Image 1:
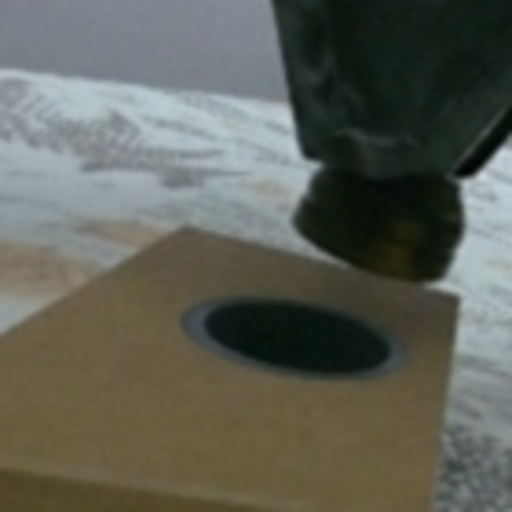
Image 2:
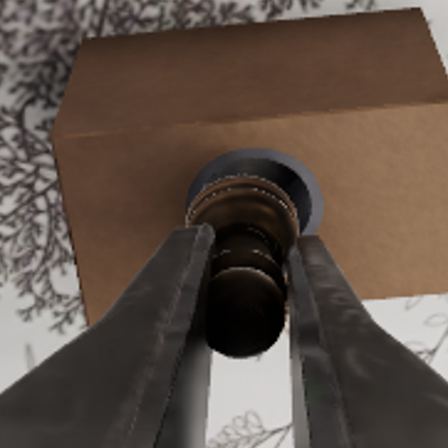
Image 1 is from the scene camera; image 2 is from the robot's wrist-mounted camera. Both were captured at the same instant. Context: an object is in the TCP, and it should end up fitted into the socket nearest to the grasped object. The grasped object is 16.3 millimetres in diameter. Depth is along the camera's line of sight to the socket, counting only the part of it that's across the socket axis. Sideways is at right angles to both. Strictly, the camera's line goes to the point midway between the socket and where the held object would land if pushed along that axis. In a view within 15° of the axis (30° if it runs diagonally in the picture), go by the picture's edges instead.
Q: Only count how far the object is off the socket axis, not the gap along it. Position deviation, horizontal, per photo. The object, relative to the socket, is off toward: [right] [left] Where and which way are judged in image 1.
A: Right
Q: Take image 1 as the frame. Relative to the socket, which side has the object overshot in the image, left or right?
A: Right
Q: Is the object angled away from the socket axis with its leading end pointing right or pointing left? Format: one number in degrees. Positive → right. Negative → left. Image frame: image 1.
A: -7
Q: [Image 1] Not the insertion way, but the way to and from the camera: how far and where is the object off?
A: 1.3 mm too far from the camera
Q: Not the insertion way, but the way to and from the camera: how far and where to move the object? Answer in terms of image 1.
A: 1.3 mm closer to the camera
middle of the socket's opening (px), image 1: (302, 336)
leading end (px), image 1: (370, 250)
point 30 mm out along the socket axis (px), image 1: (382, 62)
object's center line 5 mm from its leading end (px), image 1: (390, 208)
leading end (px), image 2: (242, 226)
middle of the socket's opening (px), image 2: (255, 207)
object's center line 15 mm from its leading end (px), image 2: (241, 278)
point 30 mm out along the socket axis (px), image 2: (257, 334)
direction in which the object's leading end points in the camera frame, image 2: [-0.03, -0.28, 0.96]
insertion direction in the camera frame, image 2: [-0.03, -0.40, 0.92]
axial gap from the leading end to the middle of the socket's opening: 10.5 mm
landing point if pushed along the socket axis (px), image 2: (242, 187)
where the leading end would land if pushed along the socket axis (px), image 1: (343, 339)
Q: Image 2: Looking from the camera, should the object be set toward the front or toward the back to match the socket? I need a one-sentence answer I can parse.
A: It should be set toward the back.
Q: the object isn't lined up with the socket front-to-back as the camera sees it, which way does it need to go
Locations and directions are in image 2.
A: back, away from the camera
